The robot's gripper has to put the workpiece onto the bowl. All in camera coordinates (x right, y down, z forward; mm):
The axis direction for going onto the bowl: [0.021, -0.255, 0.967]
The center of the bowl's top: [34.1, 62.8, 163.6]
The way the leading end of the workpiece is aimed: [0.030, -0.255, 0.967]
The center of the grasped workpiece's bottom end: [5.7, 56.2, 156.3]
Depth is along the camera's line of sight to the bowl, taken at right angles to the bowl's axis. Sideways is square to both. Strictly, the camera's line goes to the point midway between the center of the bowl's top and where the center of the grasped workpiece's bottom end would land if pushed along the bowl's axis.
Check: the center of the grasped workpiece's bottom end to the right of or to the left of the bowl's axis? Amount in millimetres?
left, 27 mm

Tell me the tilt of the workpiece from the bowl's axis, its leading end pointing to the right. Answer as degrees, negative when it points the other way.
1

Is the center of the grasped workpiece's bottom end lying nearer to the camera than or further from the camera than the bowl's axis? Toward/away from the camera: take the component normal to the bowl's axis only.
nearer
